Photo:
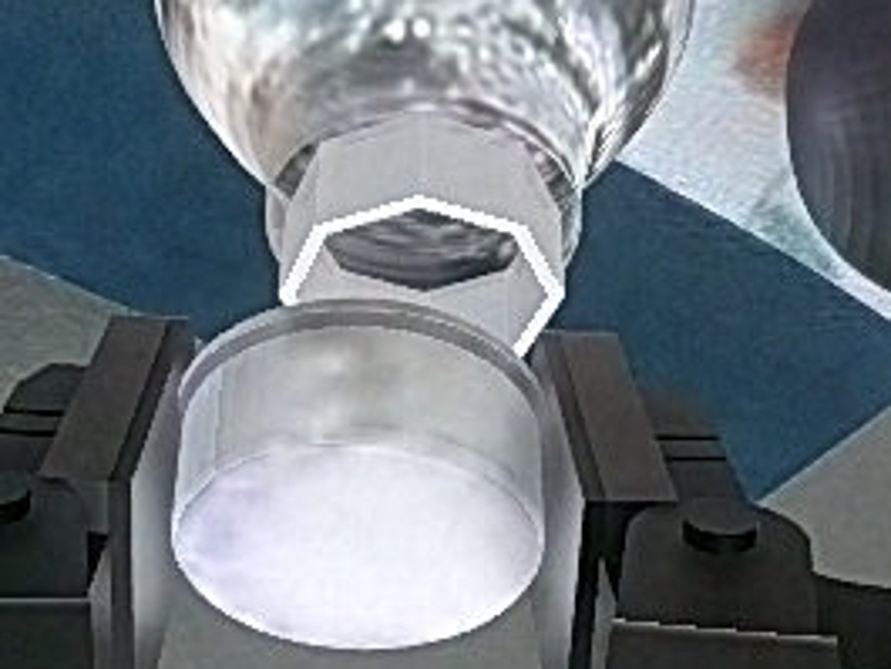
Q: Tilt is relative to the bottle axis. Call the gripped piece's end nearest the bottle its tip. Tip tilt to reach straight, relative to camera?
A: 2° toward the camera.

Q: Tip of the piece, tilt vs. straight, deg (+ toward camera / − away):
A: -2°

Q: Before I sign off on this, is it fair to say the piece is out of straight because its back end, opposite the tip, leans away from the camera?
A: No

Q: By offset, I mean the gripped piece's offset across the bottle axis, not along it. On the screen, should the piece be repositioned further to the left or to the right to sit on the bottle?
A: It should be repositioned further to the right.

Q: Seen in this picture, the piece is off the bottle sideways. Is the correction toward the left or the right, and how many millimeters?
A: Toward the right, 4.9 mm

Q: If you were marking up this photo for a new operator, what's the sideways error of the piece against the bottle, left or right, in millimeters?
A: Left, 4.9 mm

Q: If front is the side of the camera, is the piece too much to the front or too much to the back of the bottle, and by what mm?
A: Too much to the front, 0.9 mm.
